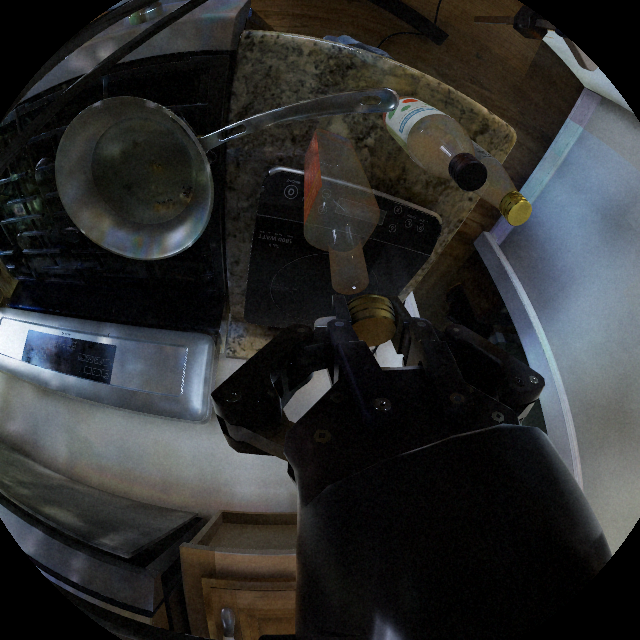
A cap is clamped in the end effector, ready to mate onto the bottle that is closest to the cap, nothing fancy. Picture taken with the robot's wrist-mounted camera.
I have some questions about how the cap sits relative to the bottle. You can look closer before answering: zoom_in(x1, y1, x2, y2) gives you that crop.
zoom_in(310, 250, 420, 360)
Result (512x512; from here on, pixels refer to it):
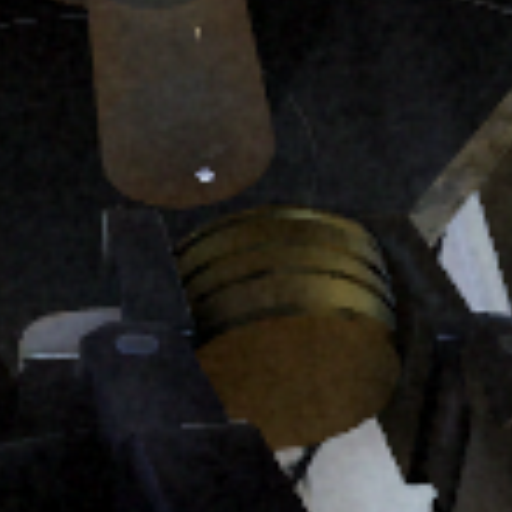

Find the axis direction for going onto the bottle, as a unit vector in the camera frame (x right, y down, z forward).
[-0.04, -0.84, 0.54]

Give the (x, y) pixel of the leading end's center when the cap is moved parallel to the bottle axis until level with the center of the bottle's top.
(246,155)

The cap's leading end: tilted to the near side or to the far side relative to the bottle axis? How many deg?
6° to the far side

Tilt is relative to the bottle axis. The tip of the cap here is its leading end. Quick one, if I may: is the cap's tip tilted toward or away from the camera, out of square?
Away

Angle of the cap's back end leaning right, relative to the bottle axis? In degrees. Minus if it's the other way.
0

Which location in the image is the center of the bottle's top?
(188,153)

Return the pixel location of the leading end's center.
(269,285)

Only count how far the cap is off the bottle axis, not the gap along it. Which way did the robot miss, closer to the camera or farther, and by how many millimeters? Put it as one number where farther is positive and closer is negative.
+2.3 mm

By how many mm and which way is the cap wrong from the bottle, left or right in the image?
8.1 mm right

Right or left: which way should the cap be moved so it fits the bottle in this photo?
left

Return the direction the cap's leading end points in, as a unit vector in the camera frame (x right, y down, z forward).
[-0.01, -0.79, 0.62]
